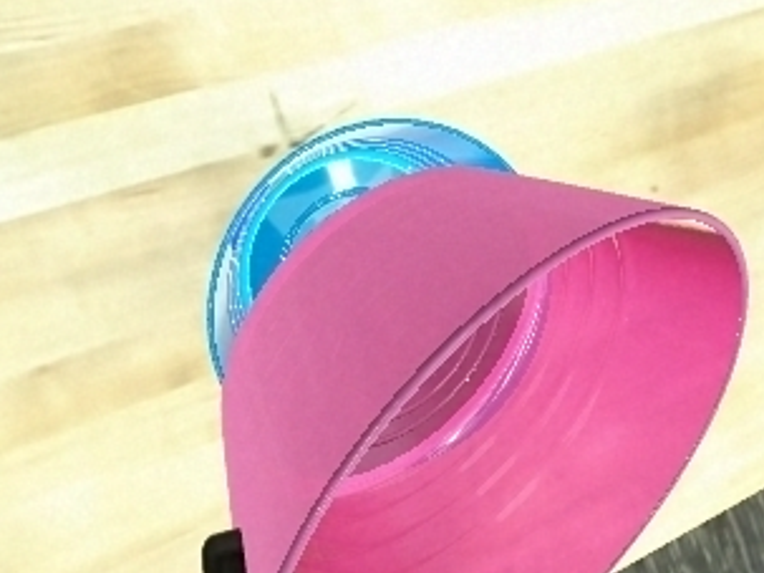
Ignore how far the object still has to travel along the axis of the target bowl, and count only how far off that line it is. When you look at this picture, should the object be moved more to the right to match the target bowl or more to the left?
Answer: right

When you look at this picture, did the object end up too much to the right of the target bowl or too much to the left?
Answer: left

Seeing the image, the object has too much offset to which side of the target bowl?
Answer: The left

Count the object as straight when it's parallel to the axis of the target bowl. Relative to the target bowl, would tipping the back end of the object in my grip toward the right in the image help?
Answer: No

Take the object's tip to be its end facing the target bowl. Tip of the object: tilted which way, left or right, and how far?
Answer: 15° to the left

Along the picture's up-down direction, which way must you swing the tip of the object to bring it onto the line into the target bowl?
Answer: Downward

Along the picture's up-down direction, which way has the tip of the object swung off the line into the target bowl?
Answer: Upward

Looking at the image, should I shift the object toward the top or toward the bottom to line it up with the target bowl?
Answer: Shift it toward the bottom of the image.

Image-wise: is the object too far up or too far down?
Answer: Too far up
